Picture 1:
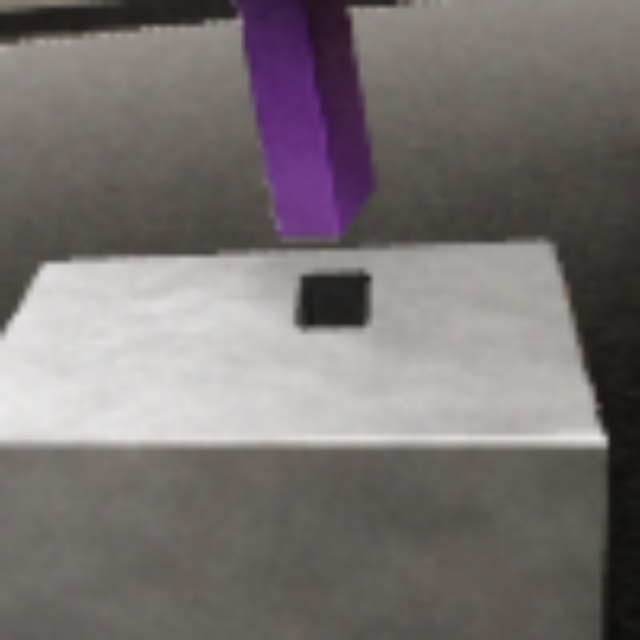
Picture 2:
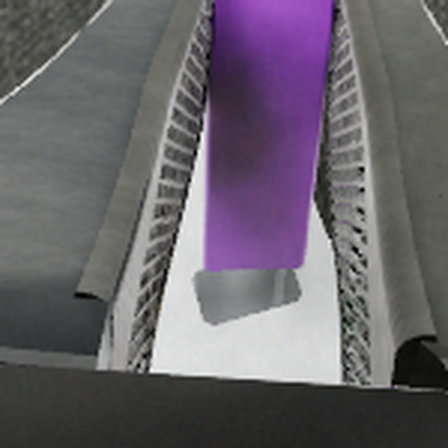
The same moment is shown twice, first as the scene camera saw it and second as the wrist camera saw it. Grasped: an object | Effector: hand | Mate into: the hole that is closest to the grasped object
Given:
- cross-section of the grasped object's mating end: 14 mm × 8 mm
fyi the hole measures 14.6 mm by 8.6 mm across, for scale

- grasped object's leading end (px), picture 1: [328, 216]
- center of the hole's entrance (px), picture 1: [332, 299]
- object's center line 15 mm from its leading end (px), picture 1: [307, 92]
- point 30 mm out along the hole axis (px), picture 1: [312, 56]
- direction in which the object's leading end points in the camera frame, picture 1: [0.23, 0.90, 0.36]
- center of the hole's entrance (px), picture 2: [246, 286]
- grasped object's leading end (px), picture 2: [252, 248]
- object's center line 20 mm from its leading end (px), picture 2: [259, 153]
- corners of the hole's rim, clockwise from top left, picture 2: [189, 272], [285, 246], [304, 299], [205, 328]
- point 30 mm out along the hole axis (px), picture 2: [256, 166]
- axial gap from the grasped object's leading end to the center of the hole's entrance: 1.08 cm
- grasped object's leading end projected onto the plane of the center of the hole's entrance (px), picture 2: [248, 287]
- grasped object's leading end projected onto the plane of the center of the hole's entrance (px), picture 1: [335, 298]

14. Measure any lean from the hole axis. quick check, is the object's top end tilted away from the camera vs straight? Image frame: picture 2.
yes

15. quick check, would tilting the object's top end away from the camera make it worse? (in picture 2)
yes

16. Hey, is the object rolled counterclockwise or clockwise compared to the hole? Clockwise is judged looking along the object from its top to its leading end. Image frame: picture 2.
clockwise

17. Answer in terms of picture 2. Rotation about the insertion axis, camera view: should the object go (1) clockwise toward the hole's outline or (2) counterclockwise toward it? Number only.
2

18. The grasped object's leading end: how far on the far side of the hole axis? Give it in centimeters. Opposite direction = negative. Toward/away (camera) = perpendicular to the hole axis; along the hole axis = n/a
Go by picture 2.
-0.02

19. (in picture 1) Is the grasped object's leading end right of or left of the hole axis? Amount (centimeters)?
0.03 cm right

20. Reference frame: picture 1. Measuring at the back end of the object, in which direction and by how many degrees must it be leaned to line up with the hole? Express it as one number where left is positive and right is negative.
-4°

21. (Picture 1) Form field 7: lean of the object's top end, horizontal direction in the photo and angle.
Left, 4°
